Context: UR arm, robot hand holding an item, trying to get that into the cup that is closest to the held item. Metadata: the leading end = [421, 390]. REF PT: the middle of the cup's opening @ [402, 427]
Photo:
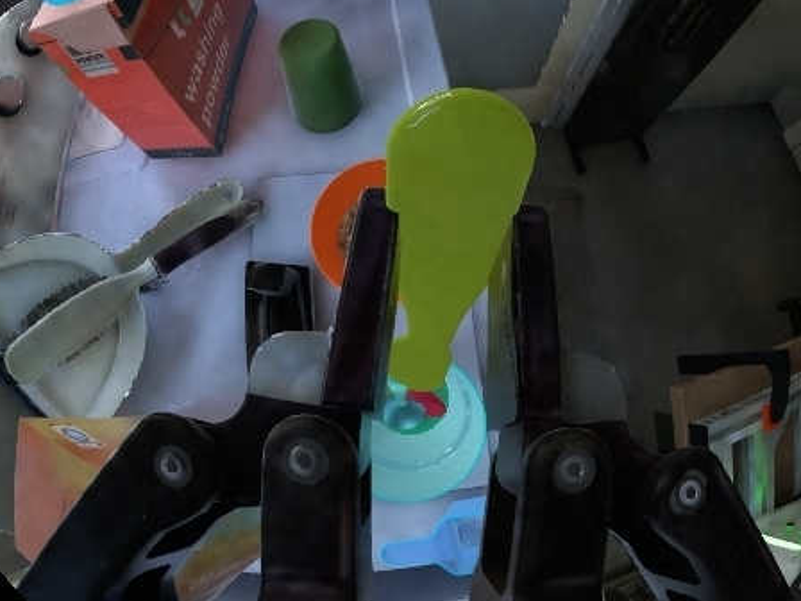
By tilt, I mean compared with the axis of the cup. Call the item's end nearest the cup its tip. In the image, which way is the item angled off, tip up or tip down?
Tip down
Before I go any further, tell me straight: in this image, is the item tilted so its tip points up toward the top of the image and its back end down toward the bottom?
No
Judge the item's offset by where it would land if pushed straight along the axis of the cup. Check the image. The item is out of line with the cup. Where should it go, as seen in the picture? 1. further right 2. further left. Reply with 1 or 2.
2
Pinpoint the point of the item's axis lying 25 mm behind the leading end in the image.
[424, 379]
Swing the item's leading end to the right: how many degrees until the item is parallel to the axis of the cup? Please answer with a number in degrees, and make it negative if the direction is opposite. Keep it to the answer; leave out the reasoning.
3
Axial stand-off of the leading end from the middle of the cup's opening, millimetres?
Unclear from nearly end-on: about 0 to 18 mm. A side view would help.
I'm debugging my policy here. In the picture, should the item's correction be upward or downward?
Downward
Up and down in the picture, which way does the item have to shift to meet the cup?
Down
